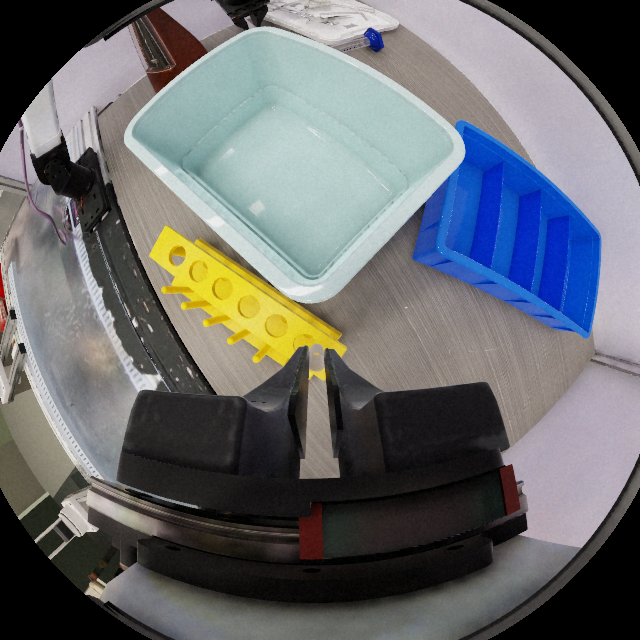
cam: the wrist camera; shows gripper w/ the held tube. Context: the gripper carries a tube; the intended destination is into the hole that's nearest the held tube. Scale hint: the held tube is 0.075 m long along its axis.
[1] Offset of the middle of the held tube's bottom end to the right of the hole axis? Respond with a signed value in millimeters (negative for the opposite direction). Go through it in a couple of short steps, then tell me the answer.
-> Leading end at (316, 349), hole at (304, 345)
Gap along the axis ≈ 9.7 mm
Pushed straight in, it lands at (316, 347)
Its miss has a component of 12.0 px to the right
Scale that way ≈ 1.08 px/mm
Offset = 12.0 / 1.08 = 11.1 mm
Final answer: 11.1
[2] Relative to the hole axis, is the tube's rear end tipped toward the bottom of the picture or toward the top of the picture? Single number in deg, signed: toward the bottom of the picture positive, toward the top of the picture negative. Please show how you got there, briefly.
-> Leading end at (316, 349)
50 mm back along its center line: (316, 356)
If it were straight, that would be at (315, 365)
The difference has a component of 9.2 px toward the top of the picture
At about 1.39 px/mm, that's 9.2 / 1.39 = 6.6 mm
Its rear end leans asin(6.6 / 50) = 8° that way, so its leading end points toward the bottom of the picture
Final answer: -8
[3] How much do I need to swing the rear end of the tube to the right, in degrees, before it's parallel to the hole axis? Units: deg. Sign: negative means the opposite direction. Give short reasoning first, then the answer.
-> Leading end at (316, 349)
50 mm back along its center line: (316, 356)
If it were straight, that would be at (315, 365)
The difference has a component of 0.7 px to the right
At about 1.45 px/mm, that's 0.7 / 1.45 = 0.5 mm
Its rear end leans asin(0.5 / 50) = 1° that way, so its leading end points to the left
Final answer: -1
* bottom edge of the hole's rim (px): (305, 356)
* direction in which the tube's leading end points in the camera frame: [-0.01, 0.02, 1.00]
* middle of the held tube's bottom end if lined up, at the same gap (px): (304, 347)
